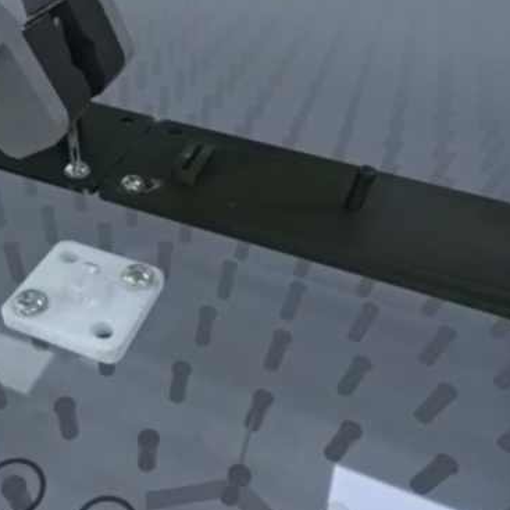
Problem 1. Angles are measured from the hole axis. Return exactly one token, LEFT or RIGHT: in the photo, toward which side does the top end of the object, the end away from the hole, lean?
LEFT
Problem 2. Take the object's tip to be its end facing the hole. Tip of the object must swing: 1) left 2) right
1
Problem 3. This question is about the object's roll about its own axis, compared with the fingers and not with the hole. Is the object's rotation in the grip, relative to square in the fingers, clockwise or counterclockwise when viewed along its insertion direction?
Counterclockwise
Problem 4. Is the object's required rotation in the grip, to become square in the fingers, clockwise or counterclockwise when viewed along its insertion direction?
Clockwise
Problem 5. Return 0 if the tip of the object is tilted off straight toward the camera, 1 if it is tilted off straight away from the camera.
1
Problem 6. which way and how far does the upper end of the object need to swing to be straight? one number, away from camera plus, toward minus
+4.8°
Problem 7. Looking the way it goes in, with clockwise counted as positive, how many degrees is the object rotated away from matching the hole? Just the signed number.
-19.9
